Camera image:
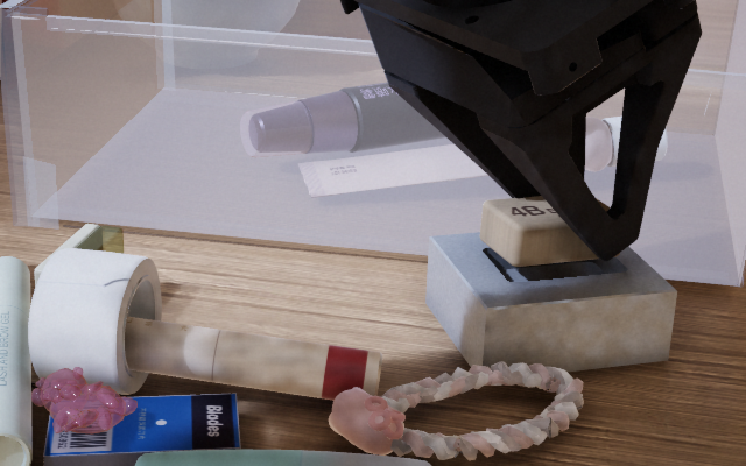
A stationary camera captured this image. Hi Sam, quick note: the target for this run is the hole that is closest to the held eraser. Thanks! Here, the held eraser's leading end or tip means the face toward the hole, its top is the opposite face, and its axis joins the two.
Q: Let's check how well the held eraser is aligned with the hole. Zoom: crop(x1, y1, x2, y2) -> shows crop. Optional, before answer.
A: crop(440, 110, 710, 380)
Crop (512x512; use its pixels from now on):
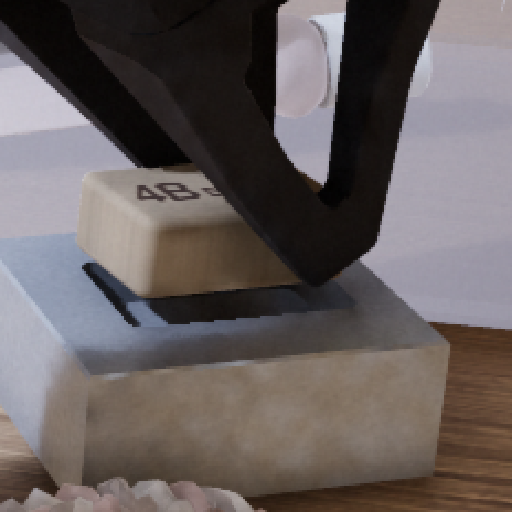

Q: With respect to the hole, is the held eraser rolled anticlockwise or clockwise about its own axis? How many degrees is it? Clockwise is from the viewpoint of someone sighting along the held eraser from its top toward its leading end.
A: 6° anticlockwise

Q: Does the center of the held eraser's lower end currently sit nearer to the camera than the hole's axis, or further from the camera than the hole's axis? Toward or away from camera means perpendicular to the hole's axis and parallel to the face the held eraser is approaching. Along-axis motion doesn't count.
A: further

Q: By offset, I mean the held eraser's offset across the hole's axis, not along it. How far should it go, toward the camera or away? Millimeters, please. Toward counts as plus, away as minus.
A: +2.1 mm

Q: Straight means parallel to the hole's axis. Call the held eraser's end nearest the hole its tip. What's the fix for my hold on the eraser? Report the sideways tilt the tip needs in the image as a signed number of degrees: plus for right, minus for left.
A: 2°

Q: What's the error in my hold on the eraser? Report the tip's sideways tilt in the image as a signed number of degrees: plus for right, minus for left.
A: -2°

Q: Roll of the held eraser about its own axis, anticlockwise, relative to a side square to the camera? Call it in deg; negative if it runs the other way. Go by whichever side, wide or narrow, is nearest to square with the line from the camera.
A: +32

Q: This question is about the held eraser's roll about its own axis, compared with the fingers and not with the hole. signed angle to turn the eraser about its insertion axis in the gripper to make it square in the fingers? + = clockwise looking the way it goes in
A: -10°

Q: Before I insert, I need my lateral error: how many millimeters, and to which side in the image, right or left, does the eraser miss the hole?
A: 1.9 mm, left

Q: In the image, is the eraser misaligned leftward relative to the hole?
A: Yes

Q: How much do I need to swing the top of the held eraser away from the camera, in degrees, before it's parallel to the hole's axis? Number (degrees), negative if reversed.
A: -3

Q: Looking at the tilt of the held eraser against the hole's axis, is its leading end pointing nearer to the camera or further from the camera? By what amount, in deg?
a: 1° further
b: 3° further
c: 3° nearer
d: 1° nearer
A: c

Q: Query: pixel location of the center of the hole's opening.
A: (217, 284)

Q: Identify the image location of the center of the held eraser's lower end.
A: (207, 263)

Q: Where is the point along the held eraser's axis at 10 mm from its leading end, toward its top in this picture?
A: (214, 207)

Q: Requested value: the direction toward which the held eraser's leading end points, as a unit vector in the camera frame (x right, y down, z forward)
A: [-0.07, 0.93, 0.36]

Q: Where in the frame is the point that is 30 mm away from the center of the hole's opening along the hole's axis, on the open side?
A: (233, 115)

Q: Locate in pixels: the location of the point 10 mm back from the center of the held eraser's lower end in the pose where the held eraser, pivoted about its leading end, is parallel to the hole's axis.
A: (212, 208)

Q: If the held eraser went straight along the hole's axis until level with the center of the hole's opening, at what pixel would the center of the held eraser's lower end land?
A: (206, 278)

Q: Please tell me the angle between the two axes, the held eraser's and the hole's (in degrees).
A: 3
